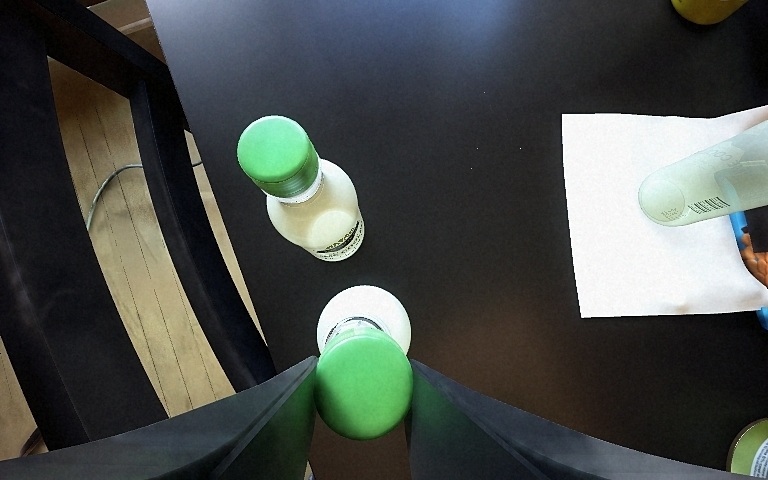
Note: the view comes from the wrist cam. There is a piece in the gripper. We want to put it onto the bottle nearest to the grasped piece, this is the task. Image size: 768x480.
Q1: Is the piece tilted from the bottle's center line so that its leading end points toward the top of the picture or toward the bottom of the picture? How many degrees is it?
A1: 0°
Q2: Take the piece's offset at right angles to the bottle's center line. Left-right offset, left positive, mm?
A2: -3.5 mm
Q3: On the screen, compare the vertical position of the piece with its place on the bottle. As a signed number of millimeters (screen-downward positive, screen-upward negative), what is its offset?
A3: +2.8 mm
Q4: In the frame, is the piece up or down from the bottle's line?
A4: It's down from the line in the frame.
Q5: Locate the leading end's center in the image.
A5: (362, 372)
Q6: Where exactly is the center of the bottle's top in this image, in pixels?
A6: (353, 355)
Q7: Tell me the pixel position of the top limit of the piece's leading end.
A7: (362, 326)
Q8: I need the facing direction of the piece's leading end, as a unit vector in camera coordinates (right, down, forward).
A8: [-0.09, 0.15, 0.99]
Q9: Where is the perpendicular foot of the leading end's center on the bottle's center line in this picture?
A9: (350, 362)
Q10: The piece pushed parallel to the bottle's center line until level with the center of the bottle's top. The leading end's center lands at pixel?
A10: (364, 364)
